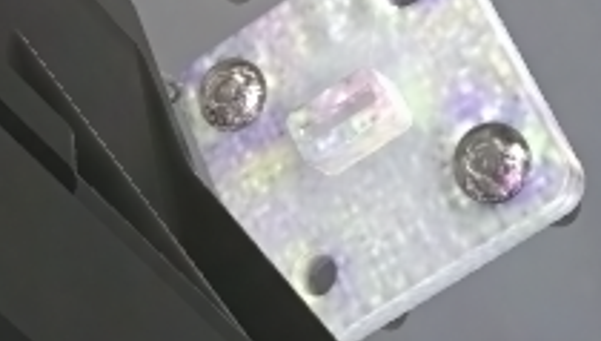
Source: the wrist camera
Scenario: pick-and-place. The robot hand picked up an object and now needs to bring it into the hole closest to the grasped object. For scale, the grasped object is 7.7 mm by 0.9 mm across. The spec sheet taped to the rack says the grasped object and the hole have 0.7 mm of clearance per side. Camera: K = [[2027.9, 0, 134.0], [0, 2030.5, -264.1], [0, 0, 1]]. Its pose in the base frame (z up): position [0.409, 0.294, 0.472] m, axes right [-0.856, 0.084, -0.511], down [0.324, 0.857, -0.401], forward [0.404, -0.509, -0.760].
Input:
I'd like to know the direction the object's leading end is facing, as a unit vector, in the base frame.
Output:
[0.00, 0.03, -1.00]

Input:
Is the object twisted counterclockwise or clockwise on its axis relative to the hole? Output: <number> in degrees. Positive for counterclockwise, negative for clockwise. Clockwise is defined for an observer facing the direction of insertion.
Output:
-16

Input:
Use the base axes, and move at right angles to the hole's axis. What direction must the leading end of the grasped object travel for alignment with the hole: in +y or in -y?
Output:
-y

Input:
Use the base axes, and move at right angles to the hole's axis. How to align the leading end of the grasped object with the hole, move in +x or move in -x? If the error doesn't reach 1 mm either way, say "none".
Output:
-x

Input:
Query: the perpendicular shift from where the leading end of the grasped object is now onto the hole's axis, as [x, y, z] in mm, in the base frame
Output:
[-5.0, -6.4, 0.0]

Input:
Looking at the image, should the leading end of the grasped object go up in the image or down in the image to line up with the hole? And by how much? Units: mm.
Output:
Up, 8 mm
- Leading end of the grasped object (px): (166, 104)
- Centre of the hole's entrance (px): (337, 114)
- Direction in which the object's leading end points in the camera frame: [0.52, 0.42, 0.74]
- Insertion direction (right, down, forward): [0.51, 0.40, 0.76]

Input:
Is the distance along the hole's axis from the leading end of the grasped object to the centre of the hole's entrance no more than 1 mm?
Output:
No
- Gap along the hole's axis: 32 mm
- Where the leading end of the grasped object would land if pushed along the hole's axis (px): (305, 177)
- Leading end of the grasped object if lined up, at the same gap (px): (201, 33)
